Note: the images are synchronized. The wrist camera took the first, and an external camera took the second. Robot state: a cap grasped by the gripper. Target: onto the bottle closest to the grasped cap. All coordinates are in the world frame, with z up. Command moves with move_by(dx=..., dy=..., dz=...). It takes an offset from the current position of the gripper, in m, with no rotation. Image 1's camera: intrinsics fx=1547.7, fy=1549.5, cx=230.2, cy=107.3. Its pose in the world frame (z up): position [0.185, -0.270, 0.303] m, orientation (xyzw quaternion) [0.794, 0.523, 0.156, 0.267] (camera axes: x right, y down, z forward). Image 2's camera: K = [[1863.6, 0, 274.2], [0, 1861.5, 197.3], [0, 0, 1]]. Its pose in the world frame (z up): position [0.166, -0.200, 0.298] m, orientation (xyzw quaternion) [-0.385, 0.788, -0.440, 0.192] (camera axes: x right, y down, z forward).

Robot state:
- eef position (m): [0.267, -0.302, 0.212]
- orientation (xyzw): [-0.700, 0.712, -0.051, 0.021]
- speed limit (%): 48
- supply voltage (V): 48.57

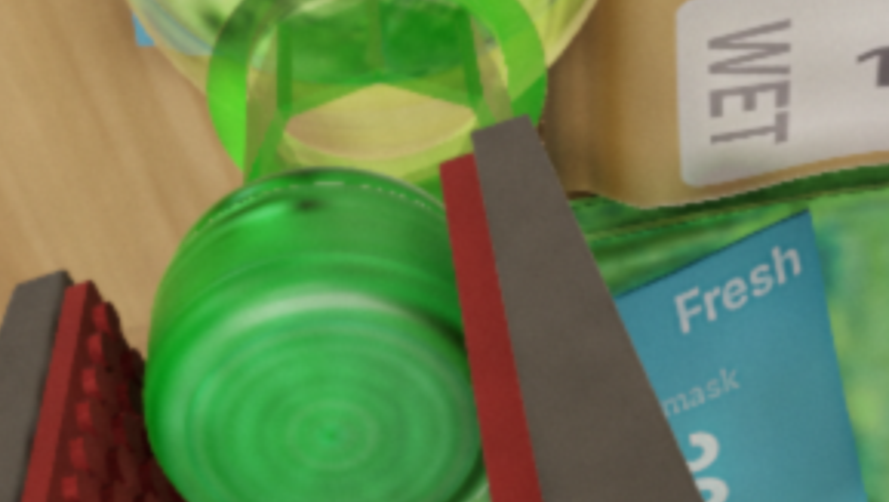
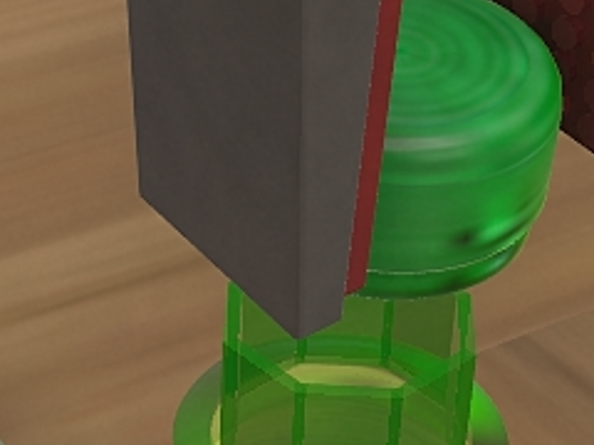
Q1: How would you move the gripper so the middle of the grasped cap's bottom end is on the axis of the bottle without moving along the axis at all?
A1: move_by(dx=-0.005, dy=0.007, dz=0.000)
